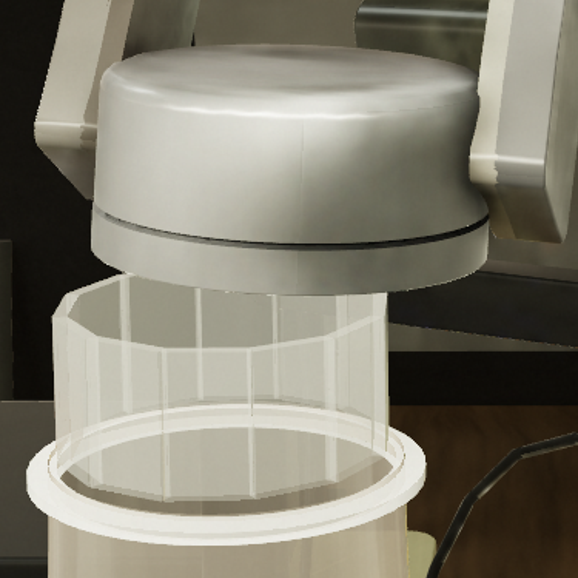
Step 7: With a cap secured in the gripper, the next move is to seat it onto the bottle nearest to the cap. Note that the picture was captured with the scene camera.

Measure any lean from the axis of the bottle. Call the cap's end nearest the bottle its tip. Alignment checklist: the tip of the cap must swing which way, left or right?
right
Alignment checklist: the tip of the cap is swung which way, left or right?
left
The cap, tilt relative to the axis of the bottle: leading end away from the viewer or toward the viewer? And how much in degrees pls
1° toward
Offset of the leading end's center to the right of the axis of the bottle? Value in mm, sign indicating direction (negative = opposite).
6.7
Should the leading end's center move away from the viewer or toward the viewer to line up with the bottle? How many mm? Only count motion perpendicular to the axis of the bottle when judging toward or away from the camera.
0.7 mm away
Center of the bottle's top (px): (221, 303)
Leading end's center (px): (289, 253)
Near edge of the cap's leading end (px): (293, 302)
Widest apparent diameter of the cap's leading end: 395 px
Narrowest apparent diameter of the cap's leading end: 87 px
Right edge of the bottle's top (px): (389, 298)
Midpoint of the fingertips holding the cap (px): (299, 206)
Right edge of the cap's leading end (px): (486, 262)
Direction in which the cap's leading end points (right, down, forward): [-0.06, 0.99, 0.13]
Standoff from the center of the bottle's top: 4.9 mm
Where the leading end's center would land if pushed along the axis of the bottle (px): (290, 303)
